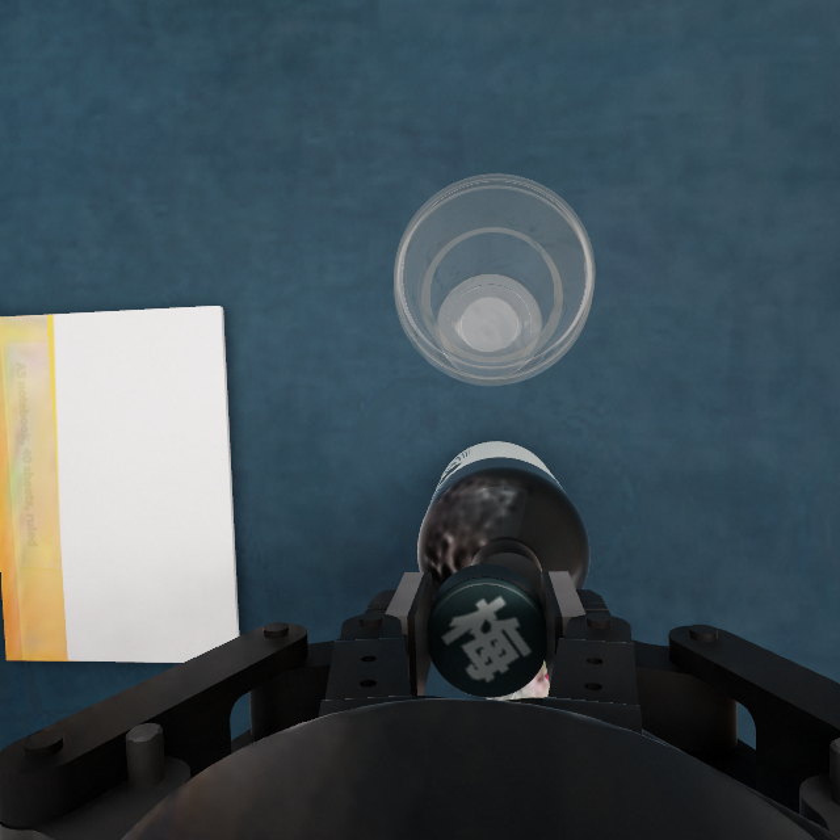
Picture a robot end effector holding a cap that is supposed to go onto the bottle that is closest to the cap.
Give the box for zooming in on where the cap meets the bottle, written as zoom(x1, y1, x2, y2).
zoom(360, 490, 600, 730)
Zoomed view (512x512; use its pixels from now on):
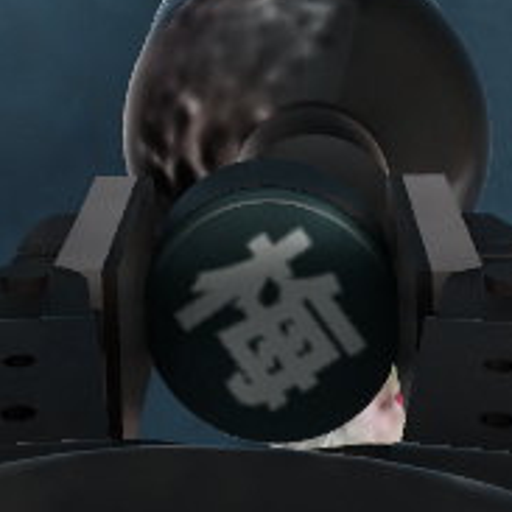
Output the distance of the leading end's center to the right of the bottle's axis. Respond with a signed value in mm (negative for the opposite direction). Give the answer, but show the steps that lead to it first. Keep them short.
Leading end at (271, 276), bottle at (315, 216)
Gap along the axis ≈ 32.6 mm
Pushed straight on, it lands at (271, 202)
Its miss has a component of 43.1 px to the left
Scale that way ≈ 6.93 px/mm
Offset = 43.1 / 6.93 = 6.2 mm
Answer: -6.2
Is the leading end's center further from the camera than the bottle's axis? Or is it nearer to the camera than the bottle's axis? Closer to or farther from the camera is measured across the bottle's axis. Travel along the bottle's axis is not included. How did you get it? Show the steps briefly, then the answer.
Leading end at (271, 276), bottle at (315, 216)
Gap along the axis ≈ 32.6 mm
Pushed straight on, it lands at (271, 202)
Its miss has a component of 15.5 px nearer to the camera
Scale that way ≈ 6.83 px/mm
Offset = 15.5 / 6.83 = 2.3 mm
Answer: Nearer
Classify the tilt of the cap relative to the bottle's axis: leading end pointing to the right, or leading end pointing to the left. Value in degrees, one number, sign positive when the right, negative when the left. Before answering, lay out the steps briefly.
Leading end at (271, 276)
10 mm back along its center line: (271, 304)
If it were straight, that would be at (272, 305)
The difference has a component of 0.9 px to the left
At about 8.6 px/mm, that's 0.9 / 8.6 = 0.1 mm
Its back end leans asin(0.1 / 10) = 1° that way, so its leading end points to the right
Answer: 1
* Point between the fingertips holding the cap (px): (270, 273)
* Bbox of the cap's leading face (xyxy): [151, 157, 393, 395]
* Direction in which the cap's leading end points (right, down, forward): [0.10, -0.03, 0.99]
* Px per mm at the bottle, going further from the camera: 6.8
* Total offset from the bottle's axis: 6.6 mm
